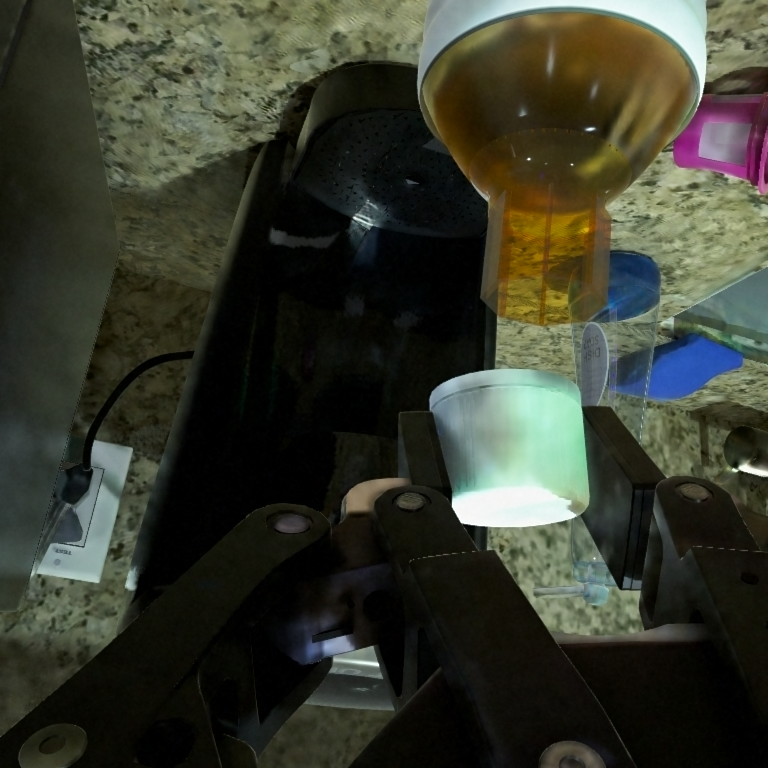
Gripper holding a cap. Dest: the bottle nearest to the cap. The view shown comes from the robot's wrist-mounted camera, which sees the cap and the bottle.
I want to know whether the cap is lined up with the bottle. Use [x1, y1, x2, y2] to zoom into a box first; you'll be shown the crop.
[320, 250, 680, 610]
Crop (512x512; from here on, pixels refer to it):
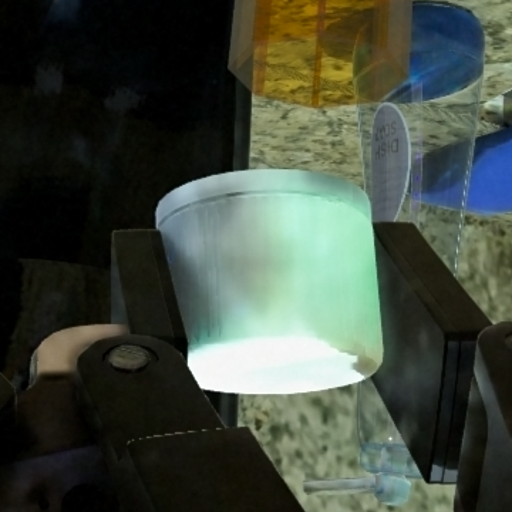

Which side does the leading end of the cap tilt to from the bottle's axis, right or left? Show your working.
Leading end at [261, 209]
20 mm back along its center line: [266, 339]
If it were straight, that would be at [249, 341]
The difference has a component of 16.9 px right
At about 7.07 px/mm, that's 16.9 / 7.07 = 2.4 mm
Its rear end leans asin(2.4 / 20) = 7° that way, so its leading end points left
=> left

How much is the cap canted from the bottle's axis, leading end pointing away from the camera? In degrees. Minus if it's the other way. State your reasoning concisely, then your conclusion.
Leading end at [261, 209]
20 mm back along its center line: [266, 339]
If it were straight, that would be at [249, 341]
The difference has a component of 1.9 px towards the camera
At about 1.41 px/mm, that's 1.9 / 1.41 = 1.3 mm
Its rear end leans asin(1.3 / 20) = 4° that way, so its leading end points away from the camera
=> 4

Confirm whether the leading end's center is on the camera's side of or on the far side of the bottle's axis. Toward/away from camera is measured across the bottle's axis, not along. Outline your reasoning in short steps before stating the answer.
Leading end at [261, 209], bottle at [316, 73]
Gap along the axis ≈ 21.4 mm
Pushed straight on, it lands at [272, 80]
Its miss has a component of 9.7 px away from the camera
Scale that way ≈ 2.77 px/mm
Offset = 9.7 / 2.77 = 3.5 mm
=> far side
